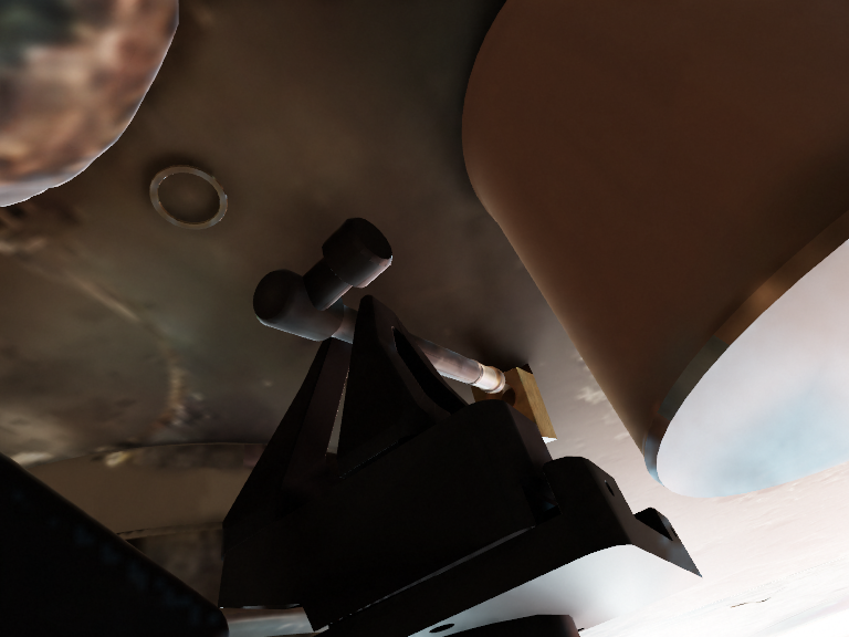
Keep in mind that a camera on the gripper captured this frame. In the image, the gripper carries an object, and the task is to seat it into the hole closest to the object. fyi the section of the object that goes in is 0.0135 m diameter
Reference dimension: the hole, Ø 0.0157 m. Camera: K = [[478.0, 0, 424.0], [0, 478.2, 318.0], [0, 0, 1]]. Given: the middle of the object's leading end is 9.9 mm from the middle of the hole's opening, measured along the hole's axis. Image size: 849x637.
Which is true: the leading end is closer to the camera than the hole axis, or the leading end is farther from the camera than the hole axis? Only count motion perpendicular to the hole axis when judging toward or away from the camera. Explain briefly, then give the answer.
Leading end at (494, 381), hole at (501, 397)
Gap along the axis ≈ 9.9 mm
Pushed straight in, it lands at (501, 383)
Its miss has a component of 4.4 px farther from the camera
Scale that way ≈ 1.73 px/mm
Offset = 4.4 / 1.73 = 2.5 mm
Answer: farther
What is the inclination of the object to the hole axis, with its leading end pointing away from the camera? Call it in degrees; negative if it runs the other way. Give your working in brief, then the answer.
If it were straight, the object would be seen about 24° from end-on
It's seen about 24° from end-on
Its tail end leans 24 - 24 = 0°
Answer: 0
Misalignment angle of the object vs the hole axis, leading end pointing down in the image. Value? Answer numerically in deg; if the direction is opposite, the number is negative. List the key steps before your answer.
Leading end at (494, 381)
50 mm back along its center line: (451, 364)
If it were straight, that would be at (451, 366)
The difference has a component of 1.3 px up in the image
At about 2.26 px/mm, that's 1.3 / 2.26 = 0.6 mm
Its tail end leans asin(0.6 / 50) = 1° that way, so its leading end points down in the image
Answer: 1
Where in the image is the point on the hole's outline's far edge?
(488, 393)
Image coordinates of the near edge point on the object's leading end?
(505, 384)
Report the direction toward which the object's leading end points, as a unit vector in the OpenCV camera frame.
[0.50, 0.26, 0.83]
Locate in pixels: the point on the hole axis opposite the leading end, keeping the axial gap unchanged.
(494, 395)
